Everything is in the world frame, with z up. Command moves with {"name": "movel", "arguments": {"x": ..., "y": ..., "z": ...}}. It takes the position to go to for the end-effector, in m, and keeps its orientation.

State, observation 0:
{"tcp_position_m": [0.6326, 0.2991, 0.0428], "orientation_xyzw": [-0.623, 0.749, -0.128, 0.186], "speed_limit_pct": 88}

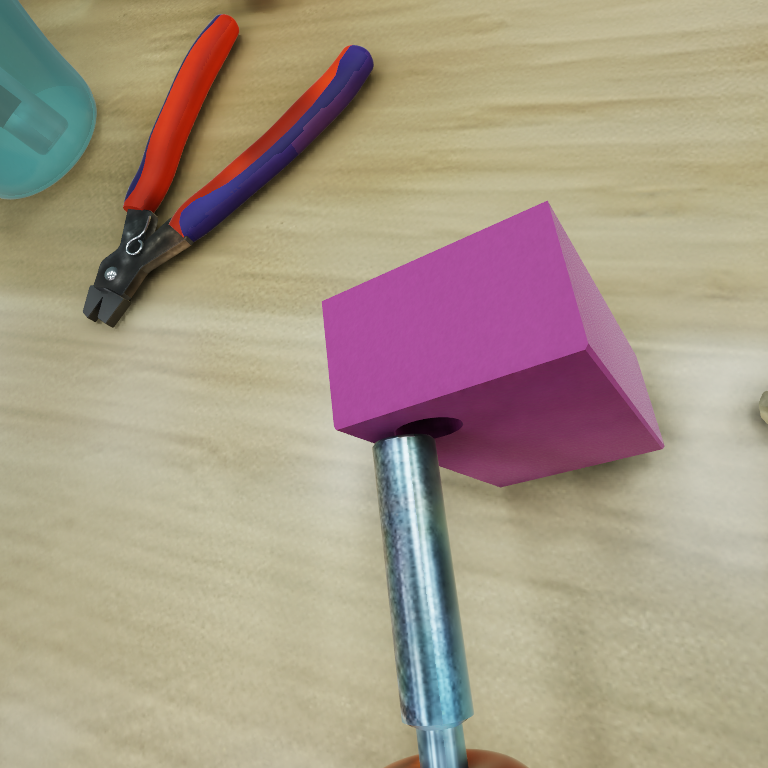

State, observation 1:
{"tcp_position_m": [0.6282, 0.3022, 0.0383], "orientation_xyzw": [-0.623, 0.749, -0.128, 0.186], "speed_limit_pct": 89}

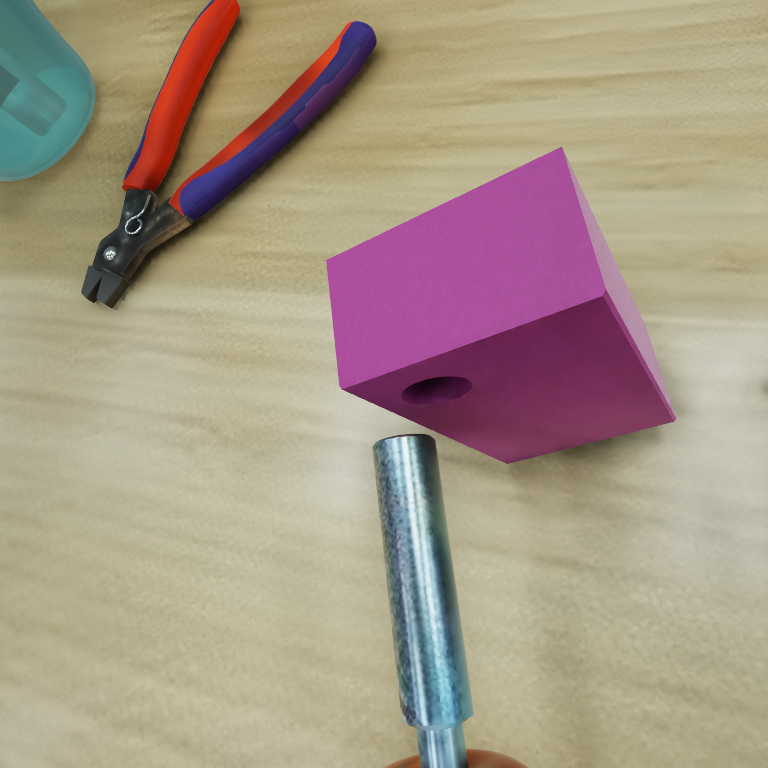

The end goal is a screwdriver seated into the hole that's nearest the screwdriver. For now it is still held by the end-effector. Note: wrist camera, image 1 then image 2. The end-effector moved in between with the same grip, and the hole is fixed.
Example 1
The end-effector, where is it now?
[0.6282, 0.3022, 0.0383]

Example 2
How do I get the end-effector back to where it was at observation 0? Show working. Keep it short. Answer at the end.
Now at [0.6282, 0.3022, 0.0383]
Move by [0.0044, -0.0031, 0.0045]
x: 0.6282 + 0.0044 = 0.6326
y: 0.3022 - 0.0031 = 0.2991
z: 0.0383 + 0.0045 = 0.0428
Final answer: {"name": "movel", "arguments": {"x": 0.6326, "y": 0.2991, "z": 0.0428}}

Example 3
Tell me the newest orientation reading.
[-0.623, 0.749, -0.128, 0.186]

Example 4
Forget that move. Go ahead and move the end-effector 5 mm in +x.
{"name": "movel", "arguments": {"x": 0.6332, "y": 0.3022, "z": 0.0383}}
